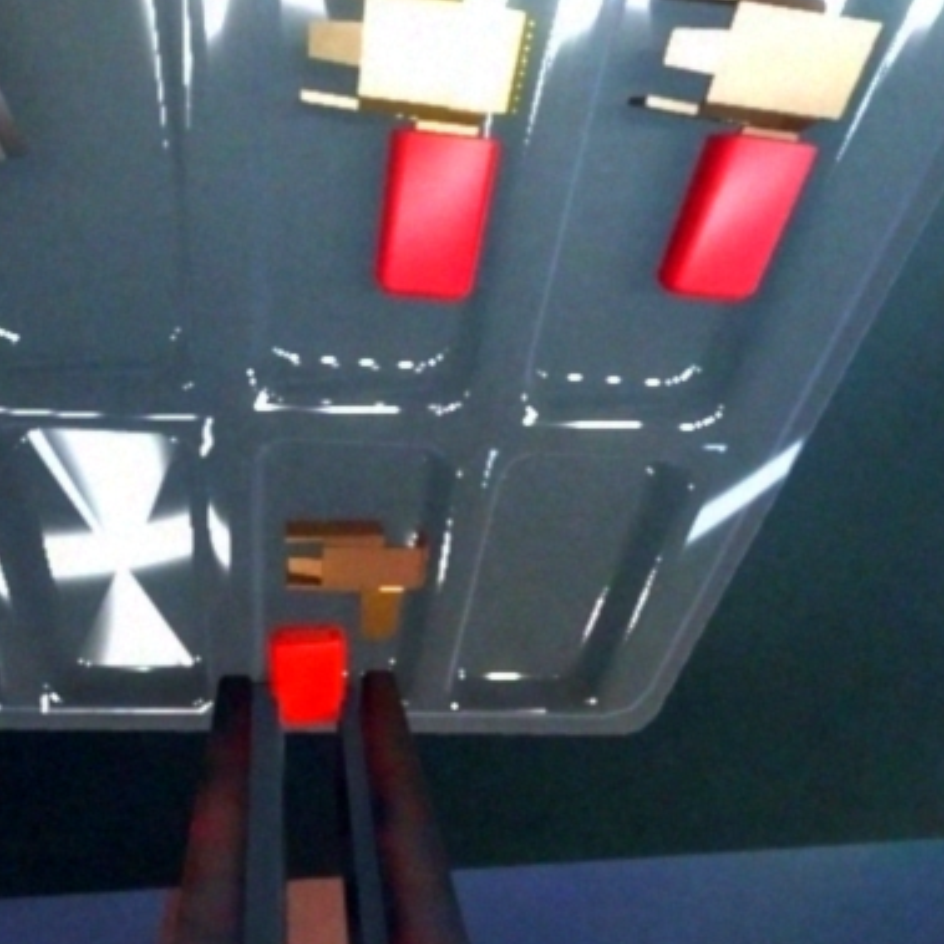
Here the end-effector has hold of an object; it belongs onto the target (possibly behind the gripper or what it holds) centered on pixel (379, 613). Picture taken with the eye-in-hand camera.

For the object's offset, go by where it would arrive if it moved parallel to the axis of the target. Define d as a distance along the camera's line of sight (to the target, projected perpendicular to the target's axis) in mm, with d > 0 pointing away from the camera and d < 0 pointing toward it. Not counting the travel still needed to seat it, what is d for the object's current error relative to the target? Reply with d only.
2.6
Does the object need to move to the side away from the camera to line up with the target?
No
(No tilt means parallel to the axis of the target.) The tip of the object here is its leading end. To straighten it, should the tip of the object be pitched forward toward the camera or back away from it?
The tip should be pitched forward toward the camera.
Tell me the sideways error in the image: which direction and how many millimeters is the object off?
Left, 9.0 mm
